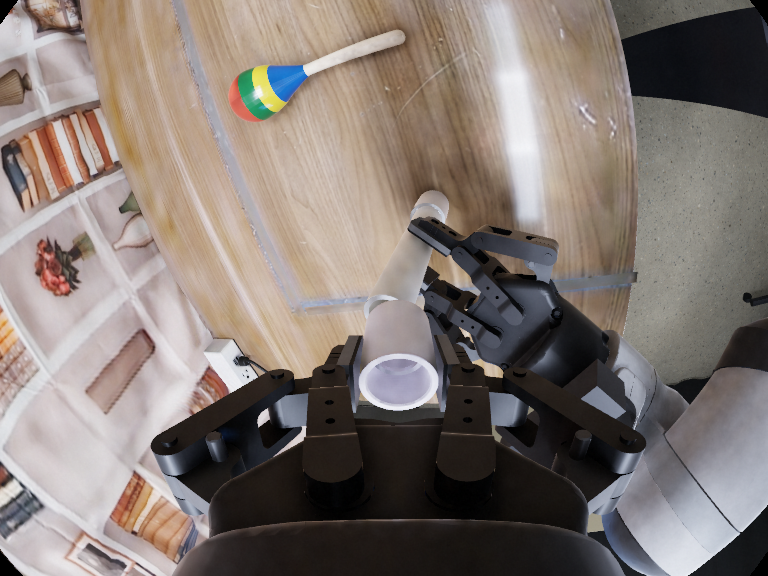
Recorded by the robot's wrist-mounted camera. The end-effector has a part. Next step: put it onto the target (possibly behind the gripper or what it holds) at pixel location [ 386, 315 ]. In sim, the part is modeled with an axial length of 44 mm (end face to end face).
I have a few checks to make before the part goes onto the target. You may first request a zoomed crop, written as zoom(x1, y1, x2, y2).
zoom(320, 300, 470, 450)
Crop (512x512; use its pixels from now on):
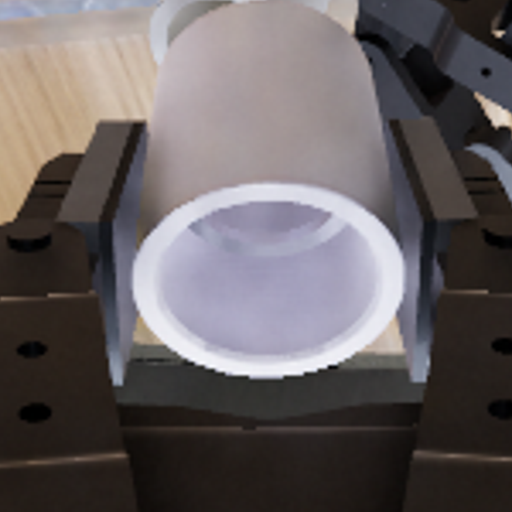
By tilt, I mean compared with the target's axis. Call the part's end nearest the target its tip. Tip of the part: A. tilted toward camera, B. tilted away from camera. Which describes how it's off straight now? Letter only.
B
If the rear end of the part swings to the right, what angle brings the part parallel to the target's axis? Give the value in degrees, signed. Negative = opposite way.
-12
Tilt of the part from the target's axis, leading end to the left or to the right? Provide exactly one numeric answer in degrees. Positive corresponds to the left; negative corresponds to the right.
12
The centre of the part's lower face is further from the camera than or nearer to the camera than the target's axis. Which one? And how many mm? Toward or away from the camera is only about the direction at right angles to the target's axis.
3.1 mm nearer
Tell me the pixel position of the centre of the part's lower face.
(264, 92)
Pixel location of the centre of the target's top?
(225, 51)
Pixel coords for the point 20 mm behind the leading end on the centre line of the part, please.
(266, 171)
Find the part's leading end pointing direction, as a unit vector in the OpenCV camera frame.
[0.02, -0.45, 0.89]
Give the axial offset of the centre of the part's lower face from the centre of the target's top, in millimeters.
9.1
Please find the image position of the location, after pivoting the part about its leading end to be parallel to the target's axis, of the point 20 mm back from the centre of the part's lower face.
(230, 182)
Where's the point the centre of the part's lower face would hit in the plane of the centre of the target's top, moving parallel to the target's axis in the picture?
(277, 57)
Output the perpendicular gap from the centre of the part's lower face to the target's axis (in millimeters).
8.8
